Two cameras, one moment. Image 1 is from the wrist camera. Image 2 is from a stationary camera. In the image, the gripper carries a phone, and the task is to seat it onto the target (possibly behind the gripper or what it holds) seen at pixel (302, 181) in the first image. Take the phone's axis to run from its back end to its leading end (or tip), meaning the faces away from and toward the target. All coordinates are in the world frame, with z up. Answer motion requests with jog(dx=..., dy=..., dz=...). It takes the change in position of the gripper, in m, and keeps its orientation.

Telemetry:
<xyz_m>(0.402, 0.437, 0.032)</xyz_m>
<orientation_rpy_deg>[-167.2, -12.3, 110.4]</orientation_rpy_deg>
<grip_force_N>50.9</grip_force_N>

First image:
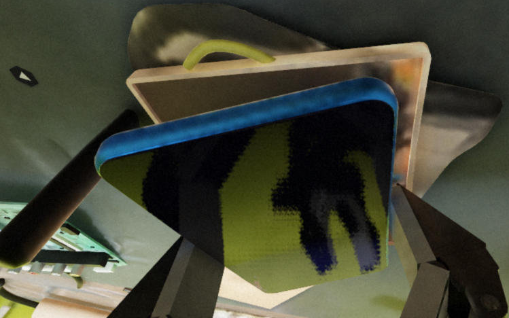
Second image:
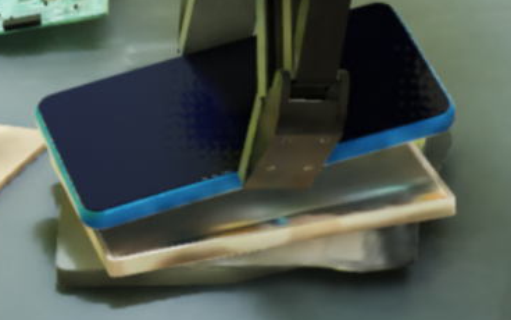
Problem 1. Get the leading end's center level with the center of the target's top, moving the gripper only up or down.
jog(dx=0.000, dy=0.000, dz=-0.022)
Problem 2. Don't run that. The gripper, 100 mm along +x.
jog(dx=0.100, dy=0.000, dz=0.000)
